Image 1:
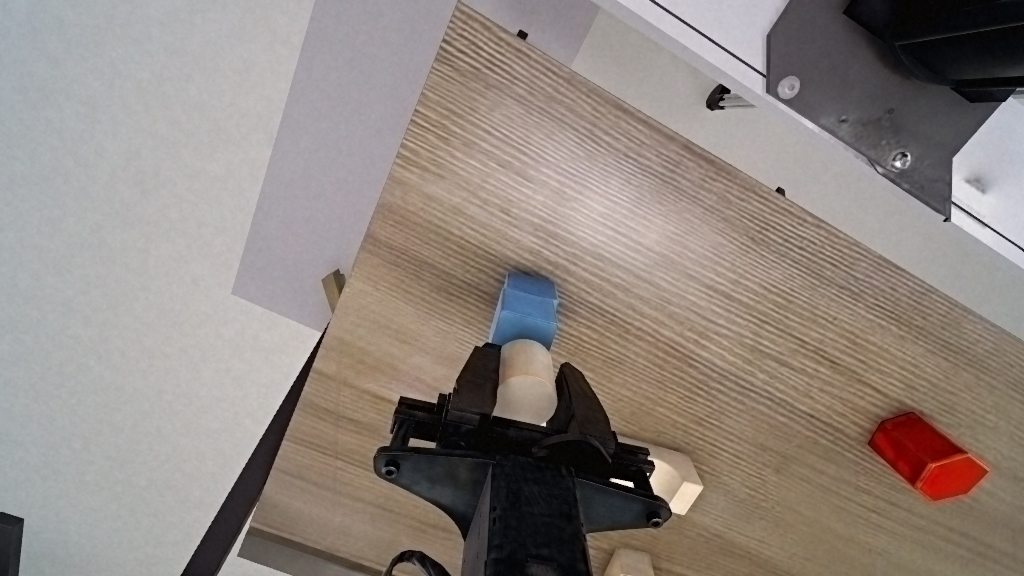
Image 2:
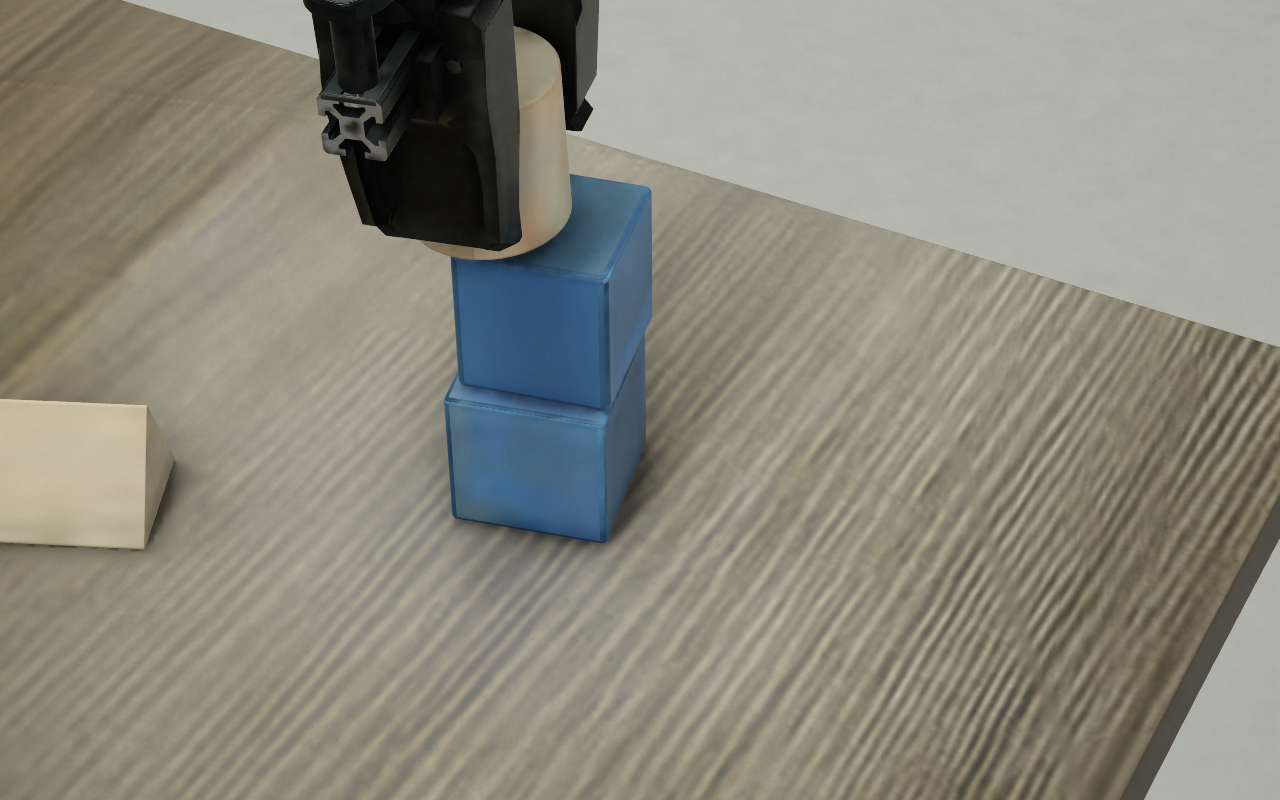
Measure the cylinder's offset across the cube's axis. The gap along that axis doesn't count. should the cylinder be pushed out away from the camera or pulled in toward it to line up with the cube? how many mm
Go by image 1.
pulled in toward the camera, 10.9 mm
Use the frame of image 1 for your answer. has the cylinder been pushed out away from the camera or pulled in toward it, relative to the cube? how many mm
pushed out away from the camera, 10.9 mm
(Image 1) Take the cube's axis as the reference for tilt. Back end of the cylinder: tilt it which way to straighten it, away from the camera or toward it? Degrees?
Toward the camera, 2°
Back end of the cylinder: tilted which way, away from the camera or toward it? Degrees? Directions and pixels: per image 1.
Away from the camera, 2°
